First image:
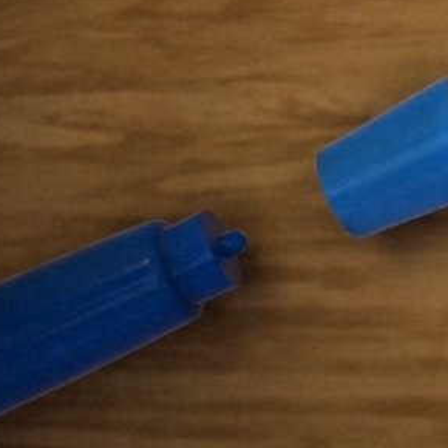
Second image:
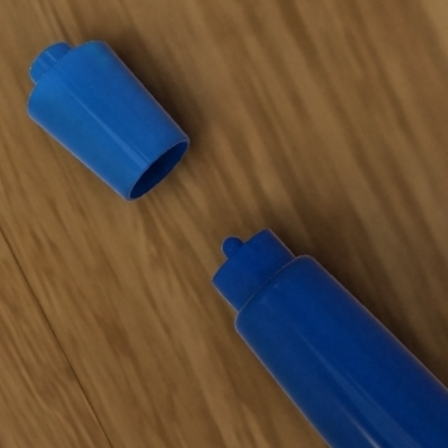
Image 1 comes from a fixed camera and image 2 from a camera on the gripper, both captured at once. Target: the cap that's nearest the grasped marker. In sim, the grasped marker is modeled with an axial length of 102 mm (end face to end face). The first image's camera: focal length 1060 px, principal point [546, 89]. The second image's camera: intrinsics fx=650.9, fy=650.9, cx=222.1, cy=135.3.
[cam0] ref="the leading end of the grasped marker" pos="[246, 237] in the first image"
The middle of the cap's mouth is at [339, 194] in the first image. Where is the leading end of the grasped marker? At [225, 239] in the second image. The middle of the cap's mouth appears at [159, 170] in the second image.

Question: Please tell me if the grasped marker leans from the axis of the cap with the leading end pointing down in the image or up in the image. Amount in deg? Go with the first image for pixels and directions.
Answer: Down, 1°
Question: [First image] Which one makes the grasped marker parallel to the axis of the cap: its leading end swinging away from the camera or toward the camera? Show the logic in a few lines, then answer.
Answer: Leading end at [246, 237]
30 mm back along its center line: [55, 323]
If it were straight, that would be at [70, 320]
The difference has a component of 16.9 px toward the camera
At about 3.93 px/mm, that's 16.9 / 3.93 = 4.3 mm
Its tail end leans asin(4.3 / 30) = 8° that way, so its leading end points away from the camera
Final answer: Toward
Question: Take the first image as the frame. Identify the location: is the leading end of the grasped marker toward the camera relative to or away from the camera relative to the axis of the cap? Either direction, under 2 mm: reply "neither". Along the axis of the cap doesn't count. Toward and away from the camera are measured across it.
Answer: neither
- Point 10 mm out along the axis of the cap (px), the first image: [279, 223]
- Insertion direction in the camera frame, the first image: [0.90, -0.43, -0.08]
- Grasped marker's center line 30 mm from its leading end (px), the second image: [364, 391]
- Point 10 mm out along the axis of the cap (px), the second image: [202, 213]
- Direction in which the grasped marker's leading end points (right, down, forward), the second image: [-0.66, -0.67, 0.33]
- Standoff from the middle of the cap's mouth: 15.5 mm
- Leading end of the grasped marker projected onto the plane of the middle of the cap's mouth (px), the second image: [157, 171]
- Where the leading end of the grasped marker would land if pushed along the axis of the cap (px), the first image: [338, 192]
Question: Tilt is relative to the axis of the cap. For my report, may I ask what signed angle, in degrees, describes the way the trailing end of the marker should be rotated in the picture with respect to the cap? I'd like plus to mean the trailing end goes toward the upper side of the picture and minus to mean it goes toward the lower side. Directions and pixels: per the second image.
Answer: +3°
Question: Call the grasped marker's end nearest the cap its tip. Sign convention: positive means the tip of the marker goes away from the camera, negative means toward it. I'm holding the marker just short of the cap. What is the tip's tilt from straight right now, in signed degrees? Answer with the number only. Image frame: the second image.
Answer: 8
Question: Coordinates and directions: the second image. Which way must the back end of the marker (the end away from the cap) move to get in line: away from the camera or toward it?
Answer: Away from the camera
